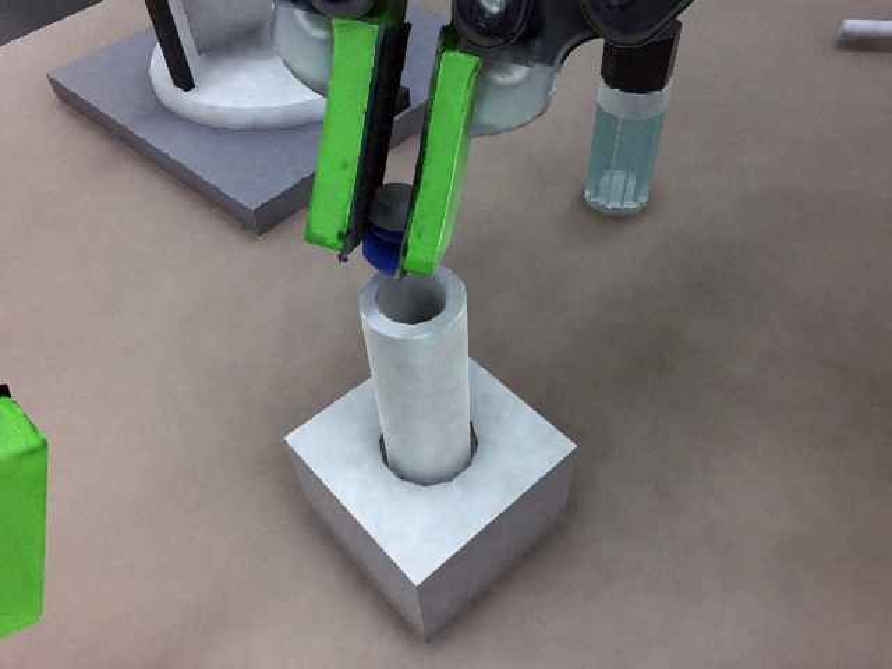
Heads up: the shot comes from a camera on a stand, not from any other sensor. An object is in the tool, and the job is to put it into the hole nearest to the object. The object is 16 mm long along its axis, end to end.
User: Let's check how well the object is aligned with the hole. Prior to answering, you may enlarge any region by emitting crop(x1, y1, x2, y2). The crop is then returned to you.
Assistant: crop(310, 190, 530, 410)
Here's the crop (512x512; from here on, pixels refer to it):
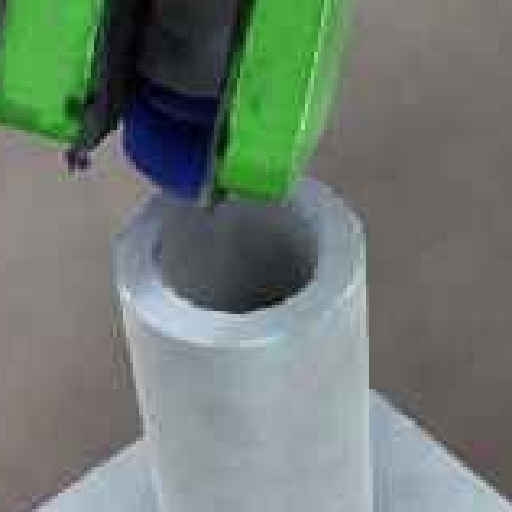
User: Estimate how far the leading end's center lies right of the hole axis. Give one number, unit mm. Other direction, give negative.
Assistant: -3.3
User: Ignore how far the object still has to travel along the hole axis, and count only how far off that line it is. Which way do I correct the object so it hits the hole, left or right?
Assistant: right
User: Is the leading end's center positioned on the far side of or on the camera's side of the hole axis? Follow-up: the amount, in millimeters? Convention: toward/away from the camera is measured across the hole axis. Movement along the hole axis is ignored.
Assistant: Far side, 8.7 mm
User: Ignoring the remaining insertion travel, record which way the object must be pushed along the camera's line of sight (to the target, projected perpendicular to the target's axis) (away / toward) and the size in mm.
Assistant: Toward, 8.7 mm
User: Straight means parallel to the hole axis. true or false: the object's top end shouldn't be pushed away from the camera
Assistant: true
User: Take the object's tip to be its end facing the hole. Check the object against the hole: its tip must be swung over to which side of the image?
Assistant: Right
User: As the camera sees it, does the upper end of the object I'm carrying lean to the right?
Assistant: Yes
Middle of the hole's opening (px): (240, 249)
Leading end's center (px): (193, 166)
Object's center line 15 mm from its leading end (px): (209, 23)
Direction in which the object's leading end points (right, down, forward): [-0.14, 0.73, 0.67]
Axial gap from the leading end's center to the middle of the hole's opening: 2.2 mm
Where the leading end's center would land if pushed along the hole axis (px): (195, 184)
